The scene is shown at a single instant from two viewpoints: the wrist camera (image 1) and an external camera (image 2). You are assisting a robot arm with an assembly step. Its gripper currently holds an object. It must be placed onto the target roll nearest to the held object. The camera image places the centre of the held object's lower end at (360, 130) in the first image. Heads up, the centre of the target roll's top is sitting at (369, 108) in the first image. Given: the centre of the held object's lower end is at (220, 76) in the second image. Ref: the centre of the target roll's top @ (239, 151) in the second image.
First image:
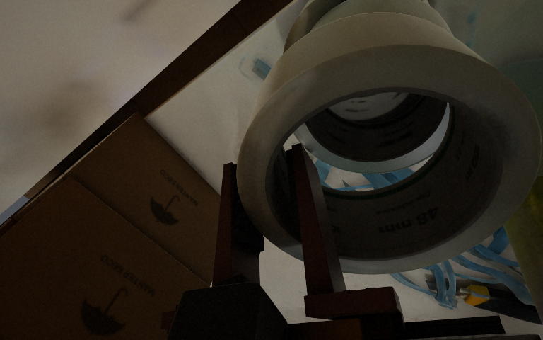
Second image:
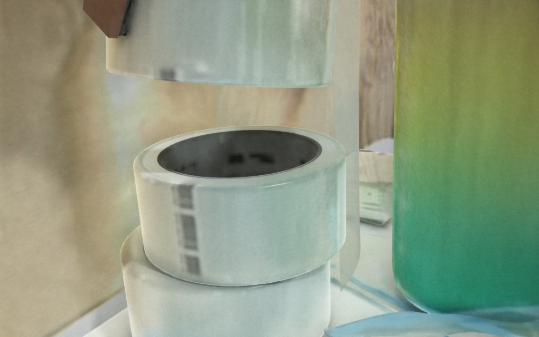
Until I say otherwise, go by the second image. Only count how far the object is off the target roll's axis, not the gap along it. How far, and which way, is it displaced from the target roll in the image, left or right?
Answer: 6.9 mm left

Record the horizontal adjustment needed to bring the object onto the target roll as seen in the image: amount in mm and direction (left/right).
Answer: 6.9 mm right

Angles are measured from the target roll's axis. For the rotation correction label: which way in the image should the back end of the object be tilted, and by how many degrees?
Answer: Left, 7°

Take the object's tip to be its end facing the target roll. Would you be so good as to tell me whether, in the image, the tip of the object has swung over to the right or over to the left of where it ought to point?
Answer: It has swung 7° over to the left.

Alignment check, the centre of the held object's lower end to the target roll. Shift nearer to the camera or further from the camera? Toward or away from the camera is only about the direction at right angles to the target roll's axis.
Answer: nearer

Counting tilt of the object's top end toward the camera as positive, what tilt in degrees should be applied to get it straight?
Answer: 6°

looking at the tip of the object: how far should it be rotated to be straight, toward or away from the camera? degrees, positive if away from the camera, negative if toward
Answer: +6°
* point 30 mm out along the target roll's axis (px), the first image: (368, 137)
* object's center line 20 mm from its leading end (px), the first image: (365, 153)
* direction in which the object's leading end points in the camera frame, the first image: [0.11, -0.61, 0.79]
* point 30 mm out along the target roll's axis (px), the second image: (236, 91)
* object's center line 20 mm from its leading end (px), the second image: (222, 34)
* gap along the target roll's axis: 36.5 mm
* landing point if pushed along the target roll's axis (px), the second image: (226, 148)
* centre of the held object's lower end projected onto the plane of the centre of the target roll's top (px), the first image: (363, 96)

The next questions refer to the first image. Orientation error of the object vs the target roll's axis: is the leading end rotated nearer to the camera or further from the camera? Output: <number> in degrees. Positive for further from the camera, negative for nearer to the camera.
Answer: 3
